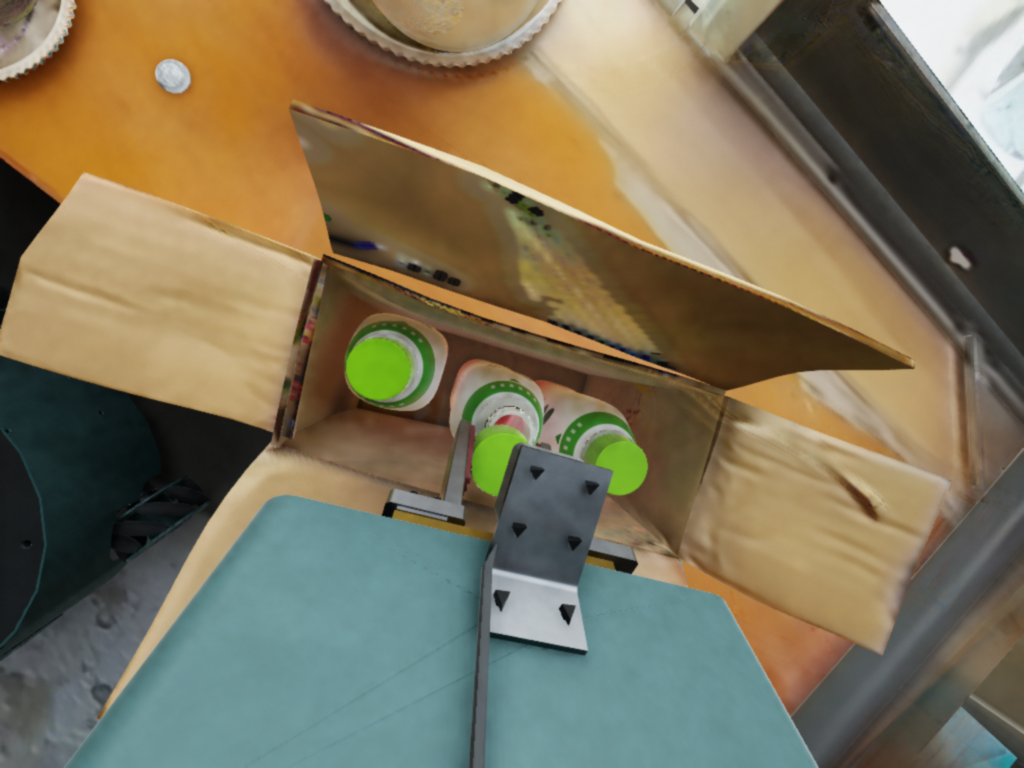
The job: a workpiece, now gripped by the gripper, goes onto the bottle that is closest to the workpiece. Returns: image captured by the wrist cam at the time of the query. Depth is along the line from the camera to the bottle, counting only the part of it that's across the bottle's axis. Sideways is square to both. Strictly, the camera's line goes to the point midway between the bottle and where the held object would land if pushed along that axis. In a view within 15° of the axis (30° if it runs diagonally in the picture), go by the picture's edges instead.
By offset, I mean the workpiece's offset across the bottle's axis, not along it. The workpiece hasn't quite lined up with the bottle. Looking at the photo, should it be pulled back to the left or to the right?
It should be pulled back to the right.
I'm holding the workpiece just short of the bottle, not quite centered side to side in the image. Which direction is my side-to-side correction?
Rightward.
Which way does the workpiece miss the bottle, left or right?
left
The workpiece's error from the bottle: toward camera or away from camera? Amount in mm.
Away from camera, 4 mm.
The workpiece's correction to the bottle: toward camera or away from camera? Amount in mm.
Toward camera, 4 mm.
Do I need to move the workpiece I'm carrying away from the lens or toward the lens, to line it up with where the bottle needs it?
I need to move it toward the lens.
